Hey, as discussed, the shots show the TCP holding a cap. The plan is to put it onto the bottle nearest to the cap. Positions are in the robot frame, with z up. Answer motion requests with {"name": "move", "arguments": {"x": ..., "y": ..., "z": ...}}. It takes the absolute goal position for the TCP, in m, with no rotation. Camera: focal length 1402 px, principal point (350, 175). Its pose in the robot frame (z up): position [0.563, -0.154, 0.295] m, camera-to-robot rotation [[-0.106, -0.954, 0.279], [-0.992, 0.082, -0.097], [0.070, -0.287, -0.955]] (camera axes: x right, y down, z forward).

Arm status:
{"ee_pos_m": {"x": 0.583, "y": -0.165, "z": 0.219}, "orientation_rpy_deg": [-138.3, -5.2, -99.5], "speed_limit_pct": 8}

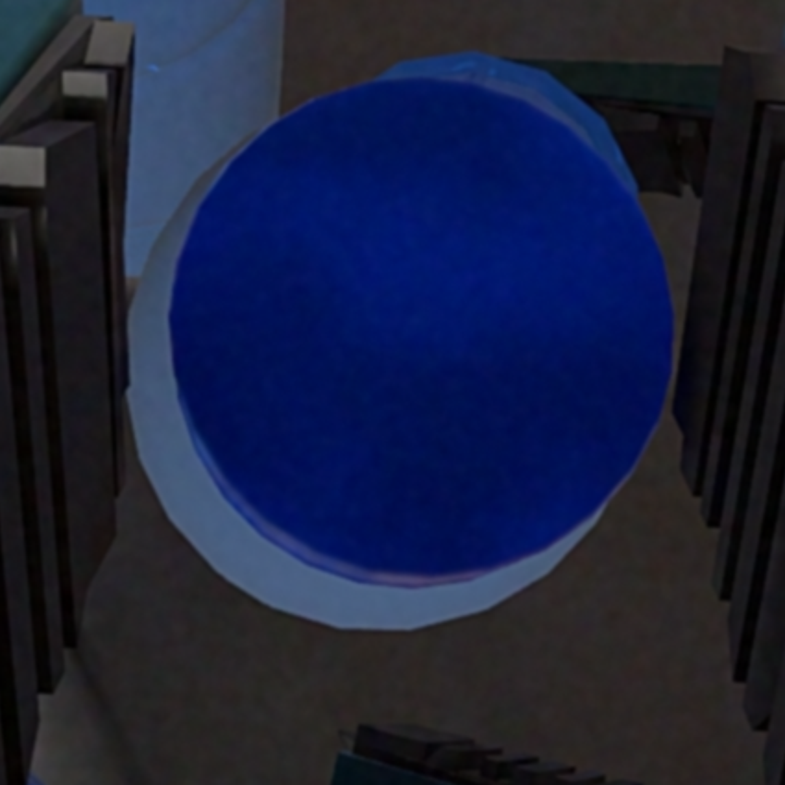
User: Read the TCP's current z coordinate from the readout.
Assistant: 0.219
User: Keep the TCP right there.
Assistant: {"name": "move", "arguments": {"x": 0.583, "y": -0.165, "z": 0.219}}
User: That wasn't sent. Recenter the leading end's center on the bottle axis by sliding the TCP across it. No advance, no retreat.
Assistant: {"name": "move", "arguments": {"x": 0.593, "y": -0.171, "z": 0.219}}
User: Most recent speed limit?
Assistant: 8%
